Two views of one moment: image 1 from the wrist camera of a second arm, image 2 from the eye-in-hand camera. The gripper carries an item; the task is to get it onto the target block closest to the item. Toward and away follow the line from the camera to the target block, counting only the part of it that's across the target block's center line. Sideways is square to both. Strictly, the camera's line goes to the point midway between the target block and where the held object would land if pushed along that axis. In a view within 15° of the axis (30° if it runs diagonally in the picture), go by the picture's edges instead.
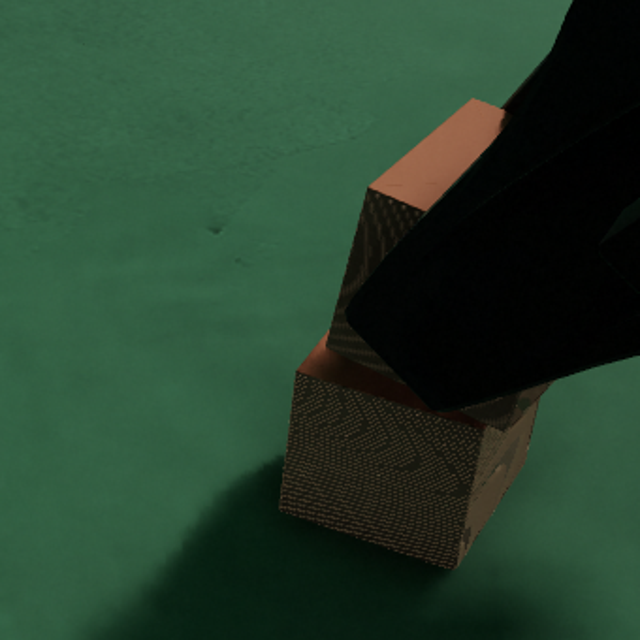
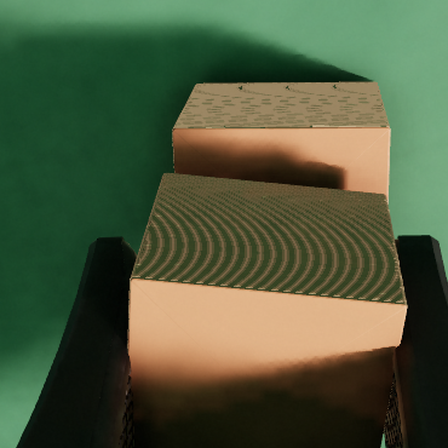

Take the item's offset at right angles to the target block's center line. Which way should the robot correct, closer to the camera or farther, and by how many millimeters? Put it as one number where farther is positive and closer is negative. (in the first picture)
+3.8 mm
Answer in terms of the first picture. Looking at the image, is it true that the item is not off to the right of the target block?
No
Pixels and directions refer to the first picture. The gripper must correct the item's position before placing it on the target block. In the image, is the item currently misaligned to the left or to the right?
To the right
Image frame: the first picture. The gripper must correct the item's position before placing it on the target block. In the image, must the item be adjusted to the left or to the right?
To the left
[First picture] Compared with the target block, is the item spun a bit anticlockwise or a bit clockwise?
clockwise
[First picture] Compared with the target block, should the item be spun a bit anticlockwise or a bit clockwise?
anticlockwise
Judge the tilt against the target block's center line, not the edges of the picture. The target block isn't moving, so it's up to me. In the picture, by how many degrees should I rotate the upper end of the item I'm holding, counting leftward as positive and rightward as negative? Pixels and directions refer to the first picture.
5.6°
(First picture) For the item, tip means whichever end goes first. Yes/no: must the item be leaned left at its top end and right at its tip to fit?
yes
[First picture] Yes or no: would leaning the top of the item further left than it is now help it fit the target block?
yes
